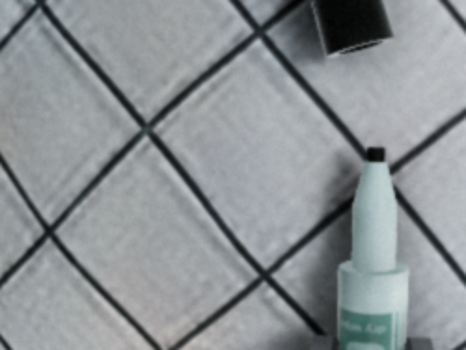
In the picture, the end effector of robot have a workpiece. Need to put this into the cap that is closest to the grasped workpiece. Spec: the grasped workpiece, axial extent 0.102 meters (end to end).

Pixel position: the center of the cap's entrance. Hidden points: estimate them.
(360, 47)
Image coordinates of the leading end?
(376, 147)
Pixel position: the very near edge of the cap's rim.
(360, 45)
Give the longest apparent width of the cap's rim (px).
46
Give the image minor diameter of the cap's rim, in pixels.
4
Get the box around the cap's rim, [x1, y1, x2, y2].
[338, 41, 383, 54]
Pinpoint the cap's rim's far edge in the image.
(361, 49)
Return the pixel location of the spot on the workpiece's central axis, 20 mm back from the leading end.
(374, 235)
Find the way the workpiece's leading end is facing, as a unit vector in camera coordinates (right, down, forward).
[0.02, -0.97, -0.23]
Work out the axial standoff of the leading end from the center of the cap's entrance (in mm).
22.3
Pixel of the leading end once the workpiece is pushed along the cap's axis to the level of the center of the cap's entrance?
(349, 51)
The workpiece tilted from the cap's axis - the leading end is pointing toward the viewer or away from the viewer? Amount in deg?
0°
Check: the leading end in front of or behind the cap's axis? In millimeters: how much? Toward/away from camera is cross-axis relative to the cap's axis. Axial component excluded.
Hard to tell from this view: probably between 13.0 mm in front and 7.0 mm behind. I'd look again from closer, or from another side.
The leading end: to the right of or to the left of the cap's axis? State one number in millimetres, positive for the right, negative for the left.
-2.7
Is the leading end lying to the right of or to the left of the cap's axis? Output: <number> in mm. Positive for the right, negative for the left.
-2.7
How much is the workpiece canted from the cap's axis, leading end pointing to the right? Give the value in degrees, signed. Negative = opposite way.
17
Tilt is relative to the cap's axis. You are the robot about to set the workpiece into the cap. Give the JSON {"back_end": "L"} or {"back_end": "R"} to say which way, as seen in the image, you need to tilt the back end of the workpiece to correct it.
{"back_end": "R"}
